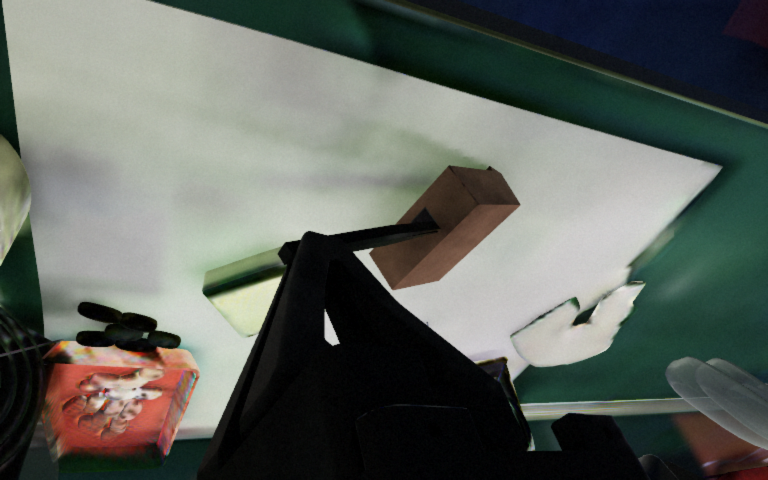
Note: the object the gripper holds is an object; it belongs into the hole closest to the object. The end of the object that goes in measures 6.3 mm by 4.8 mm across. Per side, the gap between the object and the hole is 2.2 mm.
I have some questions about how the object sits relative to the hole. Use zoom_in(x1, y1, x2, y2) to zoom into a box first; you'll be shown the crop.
zoom_in(390, 170, 490, 270)
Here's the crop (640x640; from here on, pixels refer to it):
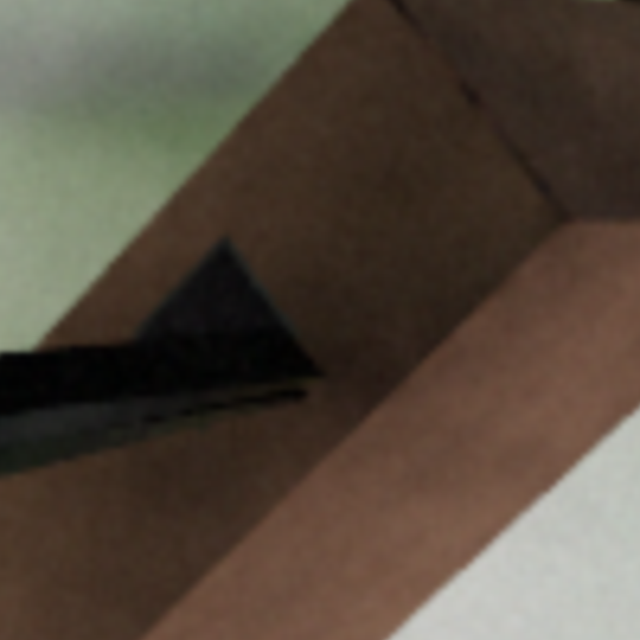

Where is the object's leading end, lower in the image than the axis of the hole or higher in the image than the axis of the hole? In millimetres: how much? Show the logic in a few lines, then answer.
Leading end at (294, 364), hole at (213, 334)
Gap along the axis ≈ 1.7 mm
Pushed straight in, it lands at (307, 363)
Its miss has a component of 34.0 px down in the image
Scale that way ≈ 13.27 px/mm
Offset = 34.0 / 13.27 = 2.6 mm
Answer: 2.6 mm lower

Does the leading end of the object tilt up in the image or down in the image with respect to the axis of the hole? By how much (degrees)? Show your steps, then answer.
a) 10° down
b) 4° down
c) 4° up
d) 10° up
Leading end at (294, 364)
30 mm back along its center line: (53, 407)
If it were straight, that would be at (46, 377)
The difference has a component of 29.4 px down in the image
At about 15.0 px/mm, that's 29.4 / 15.0 = 2.0 mm
Its rear end leans asin(2.0 / 30) = 4° that way, so its leading end points up in the image
Answer: c

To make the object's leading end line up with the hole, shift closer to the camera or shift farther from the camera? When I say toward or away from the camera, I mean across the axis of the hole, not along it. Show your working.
Leading end at (294, 364), hole at (213, 334)
Gap along the axis ≈ 1.7 mm
Pushed straight in, it lands at (307, 363)
Its miss has a component of 92.7 px closer to the camera
Scale that way ≈ 11.05 px/mm
Offset = 92.7 / 11.05 = 8.4 mm
Answer: Farther

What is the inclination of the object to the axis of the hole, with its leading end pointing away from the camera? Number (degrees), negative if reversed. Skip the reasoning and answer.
1

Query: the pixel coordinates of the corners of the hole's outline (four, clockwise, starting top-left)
(224, 242), (290, 334), (203, 424), (139, 333)

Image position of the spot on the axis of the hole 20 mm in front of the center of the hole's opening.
(52, 340)

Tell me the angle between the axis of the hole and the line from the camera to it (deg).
35

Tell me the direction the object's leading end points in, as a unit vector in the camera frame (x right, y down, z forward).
[0.62, -0.12, 0.78]

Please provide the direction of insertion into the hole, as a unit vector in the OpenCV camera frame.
[0.63, -0.05, 0.77]

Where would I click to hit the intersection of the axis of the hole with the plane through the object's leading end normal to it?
(200, 334)
